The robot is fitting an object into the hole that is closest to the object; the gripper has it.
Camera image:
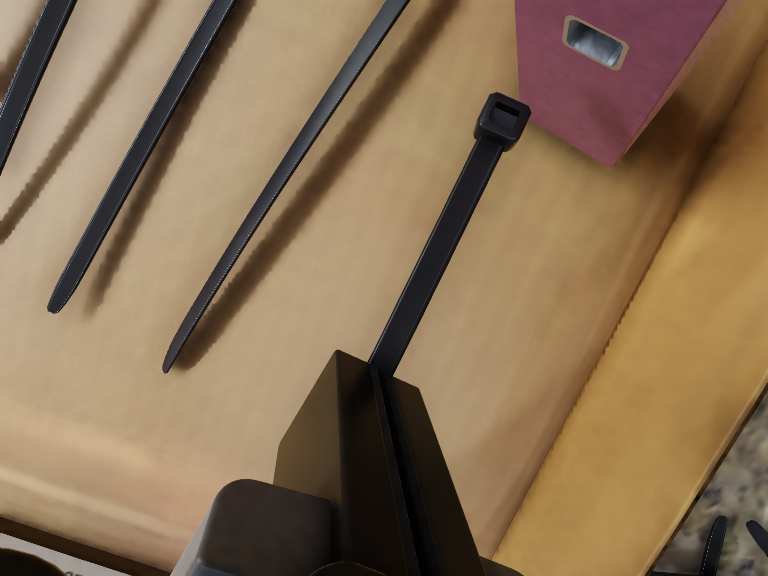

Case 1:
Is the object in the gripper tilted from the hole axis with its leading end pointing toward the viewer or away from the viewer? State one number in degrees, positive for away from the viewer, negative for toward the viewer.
6
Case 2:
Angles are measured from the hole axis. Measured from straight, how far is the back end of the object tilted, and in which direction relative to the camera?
6°, toward the camera
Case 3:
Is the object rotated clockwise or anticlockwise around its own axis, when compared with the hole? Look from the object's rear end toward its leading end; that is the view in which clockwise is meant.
clockwise
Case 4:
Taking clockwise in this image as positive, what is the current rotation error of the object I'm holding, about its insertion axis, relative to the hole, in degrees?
+13°
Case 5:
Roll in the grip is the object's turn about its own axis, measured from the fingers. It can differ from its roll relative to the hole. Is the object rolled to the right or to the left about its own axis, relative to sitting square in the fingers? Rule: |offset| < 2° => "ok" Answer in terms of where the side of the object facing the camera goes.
left
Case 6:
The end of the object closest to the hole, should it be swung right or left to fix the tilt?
It should be swung right.
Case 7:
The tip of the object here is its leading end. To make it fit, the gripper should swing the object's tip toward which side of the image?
Right
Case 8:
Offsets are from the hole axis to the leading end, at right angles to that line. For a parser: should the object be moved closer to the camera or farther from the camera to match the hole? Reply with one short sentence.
It should be moved closer to the camera.
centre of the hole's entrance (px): [593, 43]
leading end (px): [510, 103]
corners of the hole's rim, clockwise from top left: [569, 16], [624, 44], [614, 68], [565, 43]
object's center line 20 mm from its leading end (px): [450, 213]
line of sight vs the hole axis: 64°
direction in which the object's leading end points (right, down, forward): [0.47, -0.88, -0.07]
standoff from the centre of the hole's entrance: 12.0 mm
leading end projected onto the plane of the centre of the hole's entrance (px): [559, 35]
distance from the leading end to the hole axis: 6.1 mm
